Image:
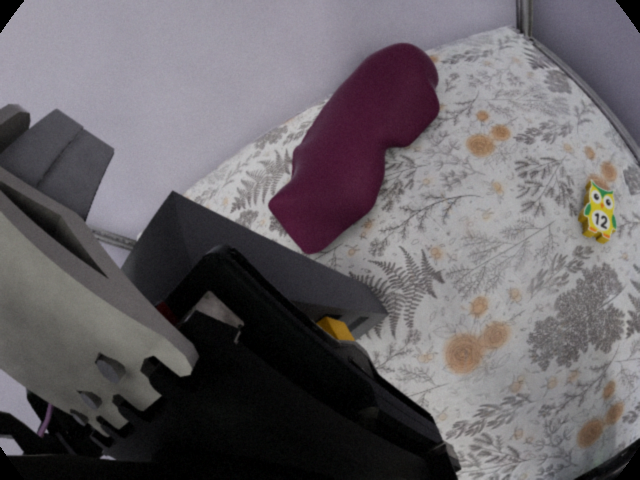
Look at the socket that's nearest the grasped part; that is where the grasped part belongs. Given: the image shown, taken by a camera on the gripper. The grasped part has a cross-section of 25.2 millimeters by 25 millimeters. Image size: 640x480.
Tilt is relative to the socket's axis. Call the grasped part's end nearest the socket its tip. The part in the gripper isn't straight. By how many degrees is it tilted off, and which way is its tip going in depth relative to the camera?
9°, tip away from the camera
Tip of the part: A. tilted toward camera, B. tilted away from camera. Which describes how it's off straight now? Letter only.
B
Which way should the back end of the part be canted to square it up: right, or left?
It should be canted right.
